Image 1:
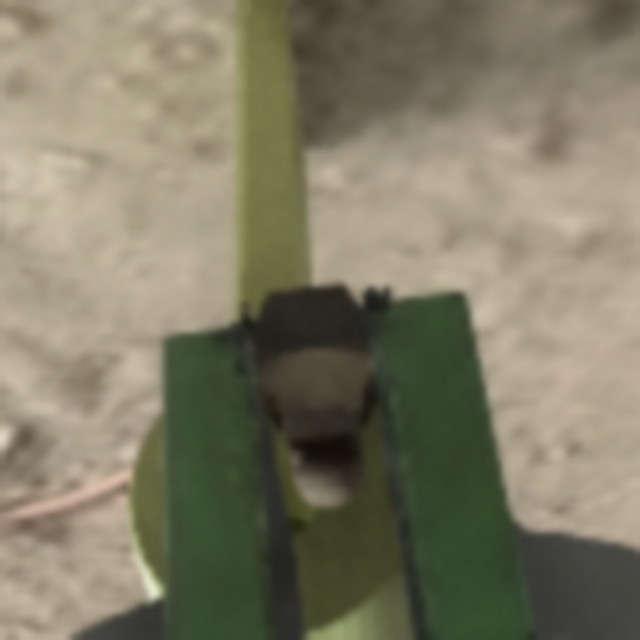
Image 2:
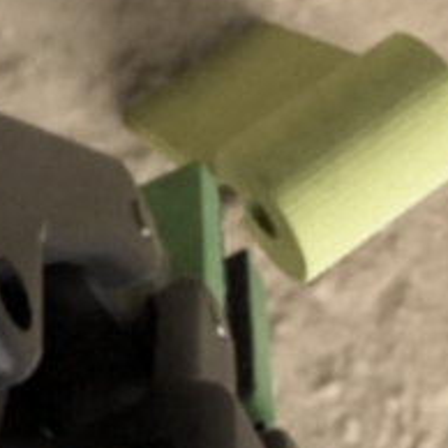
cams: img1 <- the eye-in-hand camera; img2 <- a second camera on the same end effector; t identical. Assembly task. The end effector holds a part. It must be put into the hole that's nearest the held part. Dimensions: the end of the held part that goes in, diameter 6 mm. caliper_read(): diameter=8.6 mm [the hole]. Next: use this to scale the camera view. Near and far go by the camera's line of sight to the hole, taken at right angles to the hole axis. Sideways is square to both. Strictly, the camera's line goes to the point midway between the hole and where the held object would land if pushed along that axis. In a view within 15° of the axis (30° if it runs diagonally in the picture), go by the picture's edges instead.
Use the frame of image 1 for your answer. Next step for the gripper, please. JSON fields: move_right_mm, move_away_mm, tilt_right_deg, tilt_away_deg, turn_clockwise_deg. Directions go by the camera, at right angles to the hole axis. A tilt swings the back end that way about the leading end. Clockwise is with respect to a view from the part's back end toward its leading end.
{"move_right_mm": -5.0, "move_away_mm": 0.3, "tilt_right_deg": 0, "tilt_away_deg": 3, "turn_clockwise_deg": 0}
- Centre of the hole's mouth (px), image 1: (270, 491)
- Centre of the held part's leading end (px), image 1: (327, 473)
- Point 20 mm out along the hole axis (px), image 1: (250, 381)
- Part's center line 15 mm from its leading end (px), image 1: (319, 401)
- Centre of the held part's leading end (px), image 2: (234, 198)
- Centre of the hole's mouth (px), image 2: (260, 216)
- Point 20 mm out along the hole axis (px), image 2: (155, 289)
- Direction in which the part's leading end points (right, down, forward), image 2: [0.78, -0.47, 0.41]
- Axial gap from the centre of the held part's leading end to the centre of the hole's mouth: 2 mm
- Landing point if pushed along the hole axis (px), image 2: (247, 190)
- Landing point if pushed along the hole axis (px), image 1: (329, 486)

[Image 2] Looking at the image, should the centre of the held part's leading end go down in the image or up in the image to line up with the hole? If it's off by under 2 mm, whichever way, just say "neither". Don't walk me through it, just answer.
Down

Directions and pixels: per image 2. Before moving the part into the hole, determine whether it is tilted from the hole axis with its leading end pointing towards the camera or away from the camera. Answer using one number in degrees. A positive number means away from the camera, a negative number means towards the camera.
3.2
